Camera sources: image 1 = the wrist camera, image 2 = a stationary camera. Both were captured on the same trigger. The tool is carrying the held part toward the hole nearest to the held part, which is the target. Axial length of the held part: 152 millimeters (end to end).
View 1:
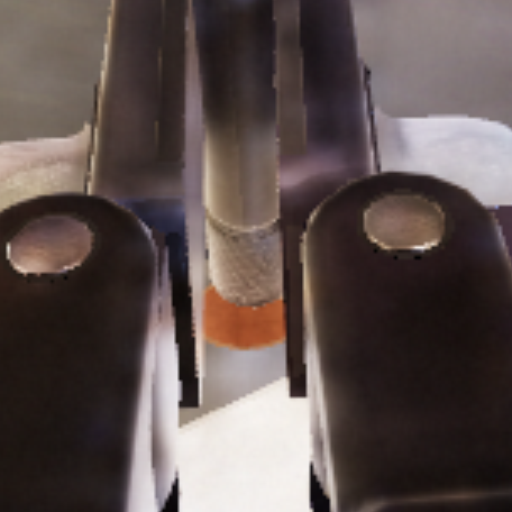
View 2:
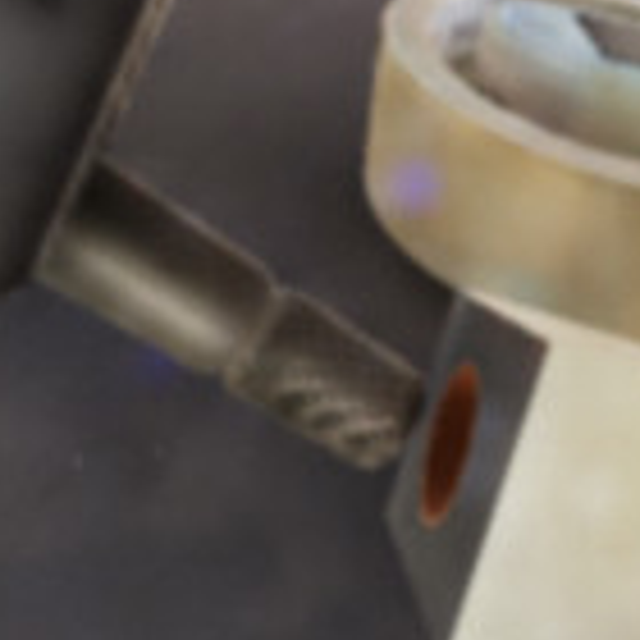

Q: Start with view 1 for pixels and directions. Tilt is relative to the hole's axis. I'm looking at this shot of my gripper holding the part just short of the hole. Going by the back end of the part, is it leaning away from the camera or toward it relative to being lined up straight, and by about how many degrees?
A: Toward the camera, 22°
